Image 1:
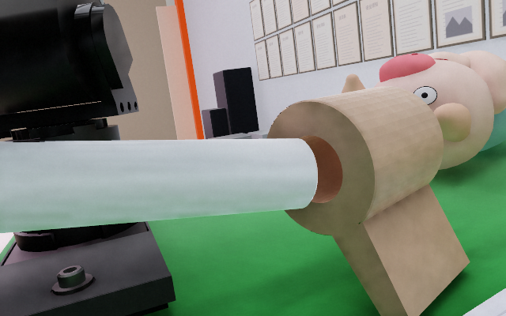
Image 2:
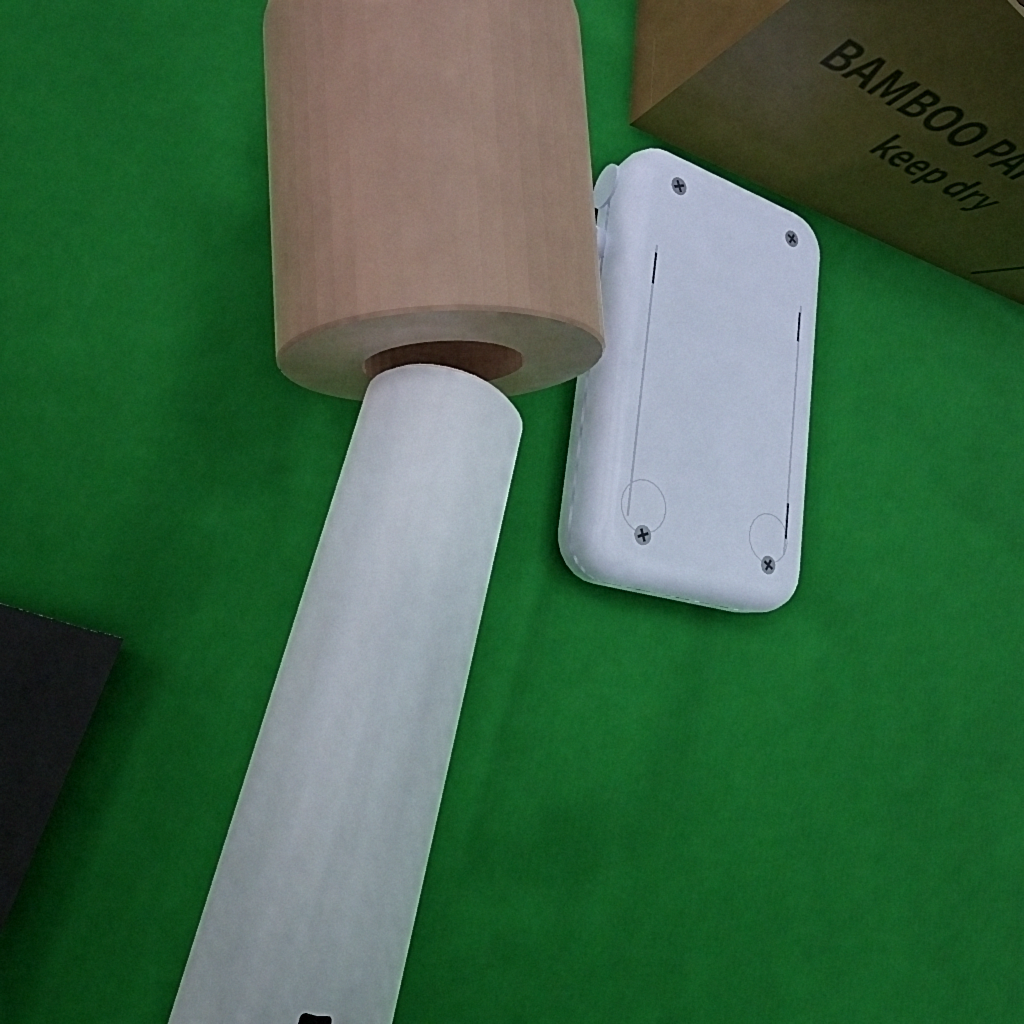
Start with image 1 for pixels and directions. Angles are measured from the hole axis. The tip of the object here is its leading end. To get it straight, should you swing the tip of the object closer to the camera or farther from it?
farther
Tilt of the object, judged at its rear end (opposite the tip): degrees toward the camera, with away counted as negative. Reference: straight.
-18.0°
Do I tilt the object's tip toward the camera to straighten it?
No.
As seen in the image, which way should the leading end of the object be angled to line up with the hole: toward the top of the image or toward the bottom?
top
